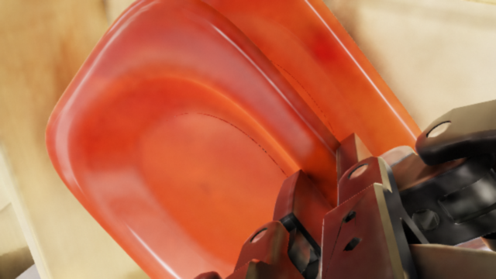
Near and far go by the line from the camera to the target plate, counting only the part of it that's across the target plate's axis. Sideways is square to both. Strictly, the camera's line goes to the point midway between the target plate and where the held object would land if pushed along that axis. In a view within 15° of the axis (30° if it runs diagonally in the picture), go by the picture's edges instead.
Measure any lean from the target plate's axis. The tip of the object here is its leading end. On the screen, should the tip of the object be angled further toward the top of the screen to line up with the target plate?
No

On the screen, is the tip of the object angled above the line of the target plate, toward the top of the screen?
Yes

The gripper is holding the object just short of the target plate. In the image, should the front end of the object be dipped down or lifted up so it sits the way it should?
down

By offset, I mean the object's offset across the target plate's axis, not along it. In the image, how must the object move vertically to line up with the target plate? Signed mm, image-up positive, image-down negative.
+8 mm

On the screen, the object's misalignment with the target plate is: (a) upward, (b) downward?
(b) downward

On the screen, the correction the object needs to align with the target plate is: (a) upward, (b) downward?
(a) upward

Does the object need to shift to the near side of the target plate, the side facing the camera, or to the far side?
far

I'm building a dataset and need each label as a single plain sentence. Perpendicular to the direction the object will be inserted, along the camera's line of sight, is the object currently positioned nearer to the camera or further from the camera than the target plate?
It is positioned nearer to the camera.
